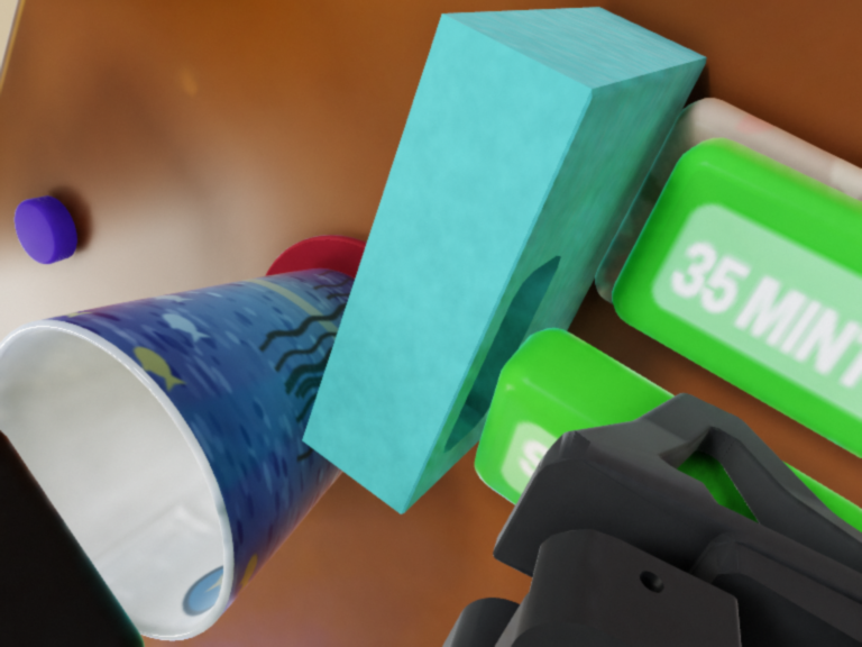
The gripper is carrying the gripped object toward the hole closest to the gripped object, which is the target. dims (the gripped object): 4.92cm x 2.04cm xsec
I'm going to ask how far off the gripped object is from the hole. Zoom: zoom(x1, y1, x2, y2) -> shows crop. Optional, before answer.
zoom(250, 170, 690, 610)
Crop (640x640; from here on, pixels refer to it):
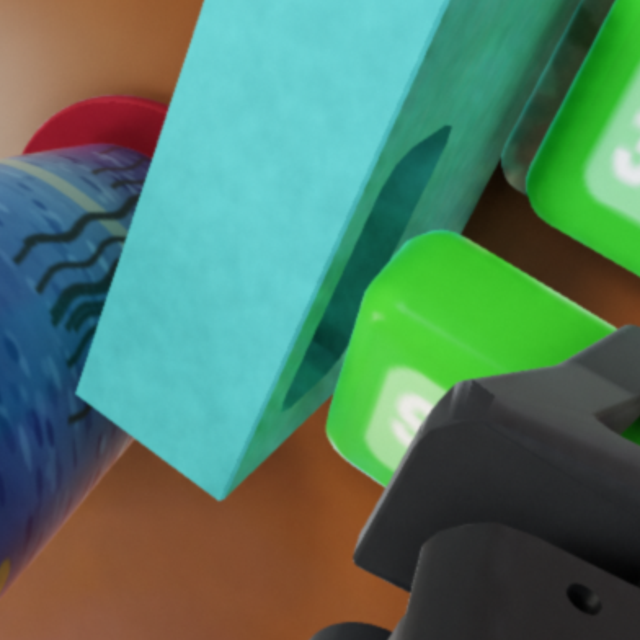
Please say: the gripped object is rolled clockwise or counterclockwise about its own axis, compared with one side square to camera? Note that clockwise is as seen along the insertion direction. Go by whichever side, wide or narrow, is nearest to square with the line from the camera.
Clockwise
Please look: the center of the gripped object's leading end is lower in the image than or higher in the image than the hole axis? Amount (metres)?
0.0081 m lower
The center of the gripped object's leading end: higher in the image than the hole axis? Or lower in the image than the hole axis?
Lower
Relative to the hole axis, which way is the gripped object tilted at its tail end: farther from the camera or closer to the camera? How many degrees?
0°
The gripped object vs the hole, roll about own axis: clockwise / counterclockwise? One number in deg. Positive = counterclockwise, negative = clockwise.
21
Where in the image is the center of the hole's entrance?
(364, 273)
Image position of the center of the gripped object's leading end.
(363, 332)
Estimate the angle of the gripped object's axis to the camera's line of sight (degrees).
80
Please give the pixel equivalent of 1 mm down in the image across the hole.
6.1
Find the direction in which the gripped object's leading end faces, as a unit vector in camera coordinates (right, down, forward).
[-0.80, -0.51, 0.30]
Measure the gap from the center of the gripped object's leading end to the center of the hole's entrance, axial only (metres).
0.0052
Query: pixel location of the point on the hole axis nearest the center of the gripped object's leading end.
(391, 290)
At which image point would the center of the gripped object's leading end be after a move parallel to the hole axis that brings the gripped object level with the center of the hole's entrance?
(337, 314)
